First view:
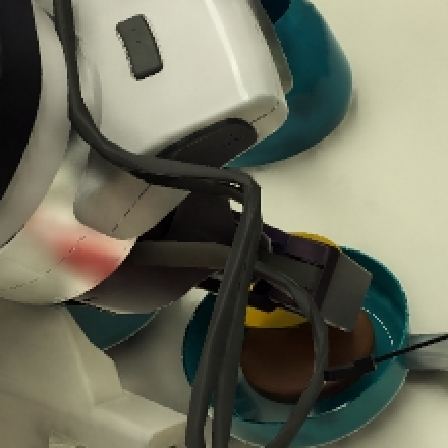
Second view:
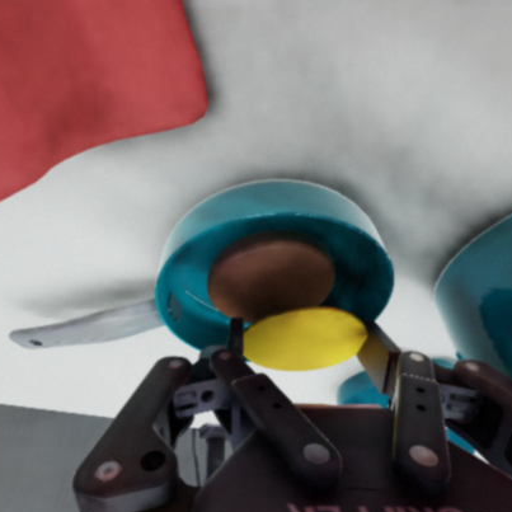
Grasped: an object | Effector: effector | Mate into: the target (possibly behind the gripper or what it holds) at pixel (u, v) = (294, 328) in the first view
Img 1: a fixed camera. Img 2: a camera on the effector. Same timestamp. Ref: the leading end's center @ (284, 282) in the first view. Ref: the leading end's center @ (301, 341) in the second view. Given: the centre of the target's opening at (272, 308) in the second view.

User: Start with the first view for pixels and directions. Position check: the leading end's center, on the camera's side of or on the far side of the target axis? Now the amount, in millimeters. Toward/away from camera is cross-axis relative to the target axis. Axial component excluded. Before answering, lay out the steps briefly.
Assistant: The first view: leading end at (284, 282), target at (294, 328)
The second view: leading end at (301, 341), target at (272, 308)
Let g be the gap along the axis, d the offset away from the first view's camera, and s the offset to the right in the first view
s ≈ 2.8 mm
In the first view it looks 23.6 mm out along the axis: 0.69 g + 0.73 d = 23.6
In the second view it looks 13.2 mm across the axis (right is positive): 0.62 d - 0.79 s = 13.2
Solving: g = 7.9 mm, d = 24.9 mm
So: 24.9 mm to the far side
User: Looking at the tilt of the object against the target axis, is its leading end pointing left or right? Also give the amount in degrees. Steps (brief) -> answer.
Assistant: Leading end at (284, 282)
10 mm back along its center line: (279, 268)
If it were straight, that would be at (278, 268)
The difference has a component of 0.9 px right
At about 2.05 px/mm, that's 0.9 / 2.05 = 0.4 mm
Its rear end leans asin(0.4 / 10) = 2° that way, so its leading end points left
So: 2° left
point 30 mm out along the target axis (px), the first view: (279, 286)
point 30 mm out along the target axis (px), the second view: (278, 364)
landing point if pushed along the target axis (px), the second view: (299, 328)
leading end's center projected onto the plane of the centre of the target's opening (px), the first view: (287, 292)
